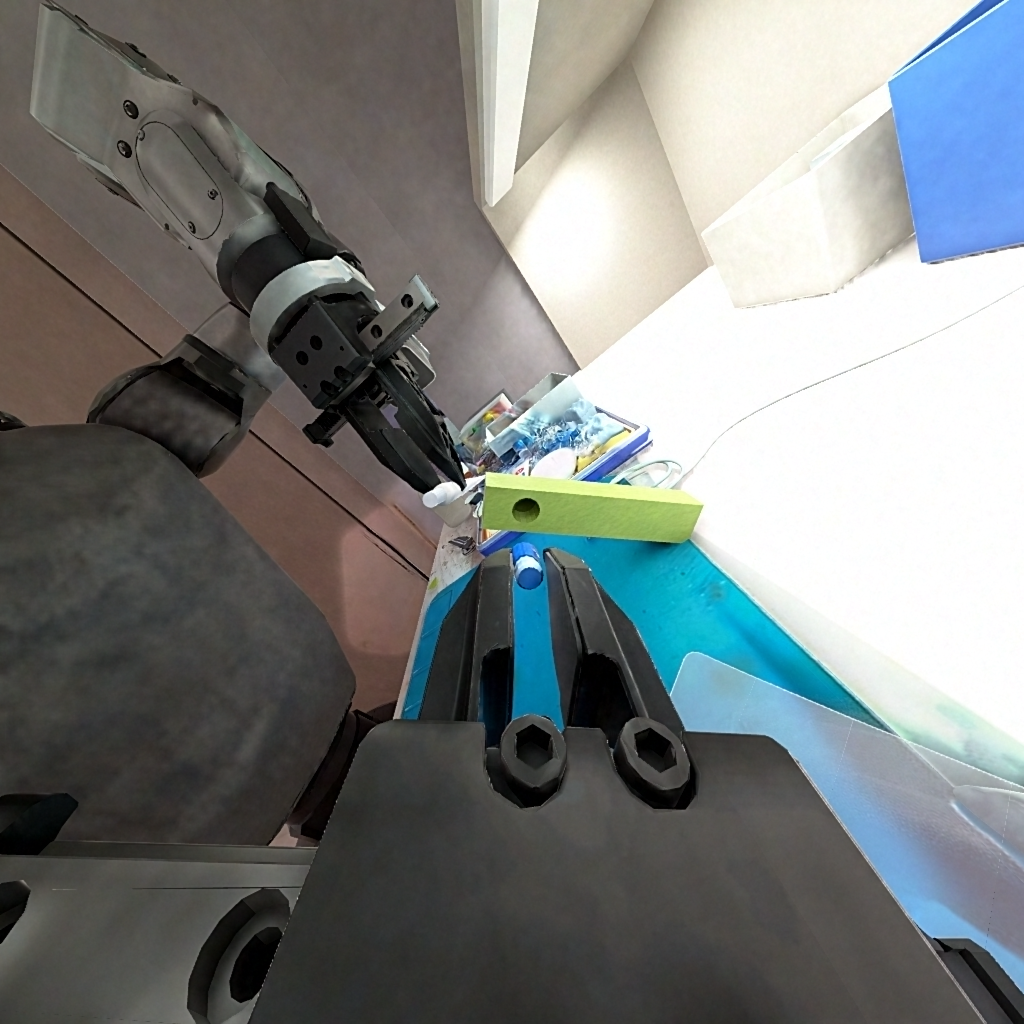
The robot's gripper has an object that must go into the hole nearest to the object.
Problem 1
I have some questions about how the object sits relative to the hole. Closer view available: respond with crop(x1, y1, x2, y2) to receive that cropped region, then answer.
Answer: crop(450, 490, 590, 630)
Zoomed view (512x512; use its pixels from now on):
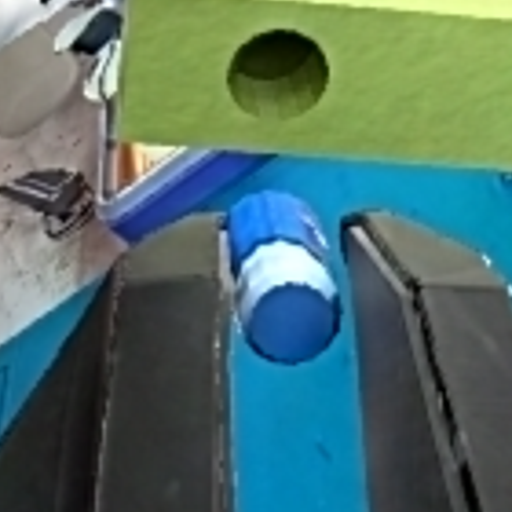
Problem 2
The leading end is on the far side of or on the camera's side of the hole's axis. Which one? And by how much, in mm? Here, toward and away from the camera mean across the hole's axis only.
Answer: Far side, 4 mm
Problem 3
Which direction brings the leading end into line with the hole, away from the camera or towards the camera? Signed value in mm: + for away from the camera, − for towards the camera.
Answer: -4
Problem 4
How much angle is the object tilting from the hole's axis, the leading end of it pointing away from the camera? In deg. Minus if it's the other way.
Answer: +13
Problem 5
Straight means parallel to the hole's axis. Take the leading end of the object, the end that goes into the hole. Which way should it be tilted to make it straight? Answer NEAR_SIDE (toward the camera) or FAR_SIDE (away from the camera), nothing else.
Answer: NEAR_SIDE
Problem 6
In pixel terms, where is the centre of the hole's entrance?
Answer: [278, 76]
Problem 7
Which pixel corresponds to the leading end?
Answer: [268, 240]
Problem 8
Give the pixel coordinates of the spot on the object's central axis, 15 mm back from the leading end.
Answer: [286, 301]
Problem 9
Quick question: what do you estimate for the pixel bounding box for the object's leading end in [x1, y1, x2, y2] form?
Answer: [215, 189, 322, 289]
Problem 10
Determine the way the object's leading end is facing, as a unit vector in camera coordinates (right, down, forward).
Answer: [-0.07, -0.23, 0.97]
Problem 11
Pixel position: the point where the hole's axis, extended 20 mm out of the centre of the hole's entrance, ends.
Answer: [300, 159]
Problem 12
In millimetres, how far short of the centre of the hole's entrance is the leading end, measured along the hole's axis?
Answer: 28 mm
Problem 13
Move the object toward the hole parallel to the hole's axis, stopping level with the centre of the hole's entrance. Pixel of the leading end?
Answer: [244, 112]
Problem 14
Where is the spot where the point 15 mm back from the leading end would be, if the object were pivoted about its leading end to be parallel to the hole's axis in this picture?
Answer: [287, 334]
